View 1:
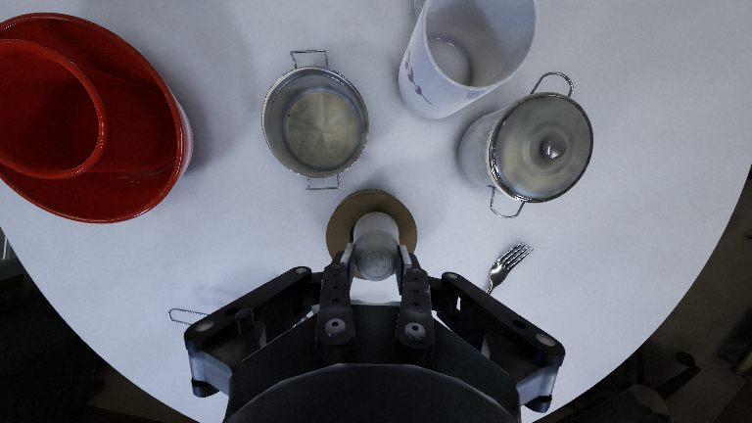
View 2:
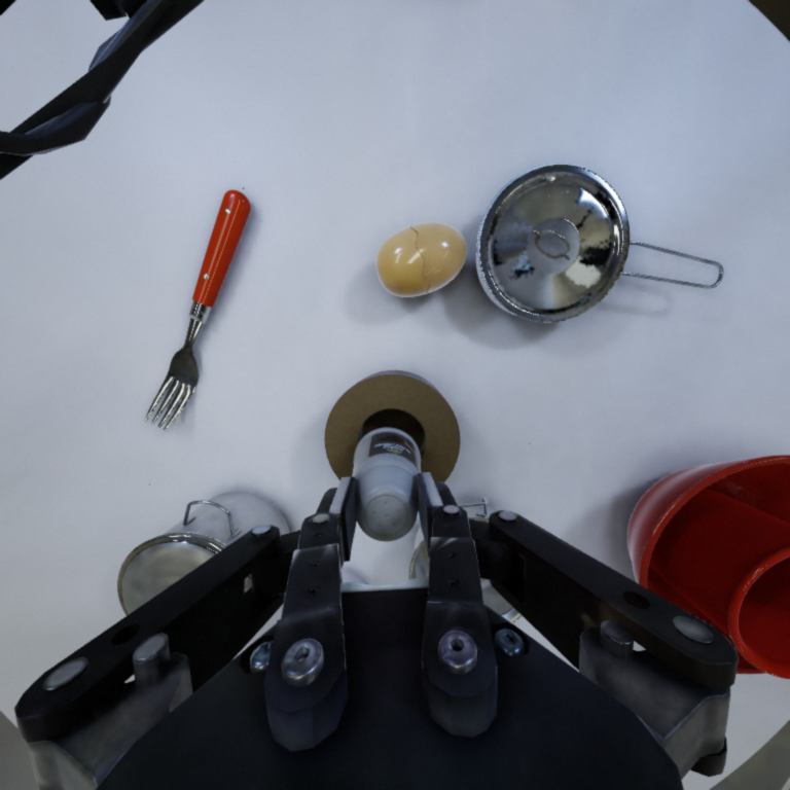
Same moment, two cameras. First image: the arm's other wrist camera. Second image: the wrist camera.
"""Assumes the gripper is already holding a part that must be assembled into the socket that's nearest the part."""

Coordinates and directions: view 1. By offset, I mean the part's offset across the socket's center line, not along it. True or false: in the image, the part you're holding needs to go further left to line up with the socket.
True
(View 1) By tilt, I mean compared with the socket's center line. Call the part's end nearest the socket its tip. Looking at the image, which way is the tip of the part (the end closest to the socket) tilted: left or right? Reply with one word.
right
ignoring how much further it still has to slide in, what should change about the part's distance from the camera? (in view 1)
make it farther
